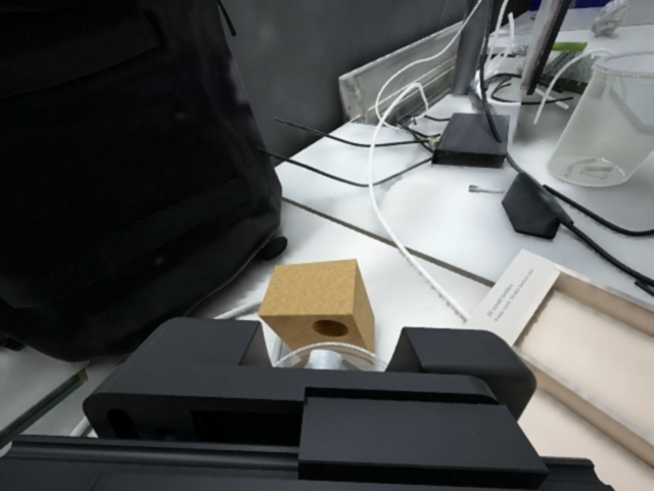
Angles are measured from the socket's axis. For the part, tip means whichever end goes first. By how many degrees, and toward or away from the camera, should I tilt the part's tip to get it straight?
5 degrees, away from the camera.
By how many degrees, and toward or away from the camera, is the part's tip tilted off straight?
5 degrees, toward the camera.
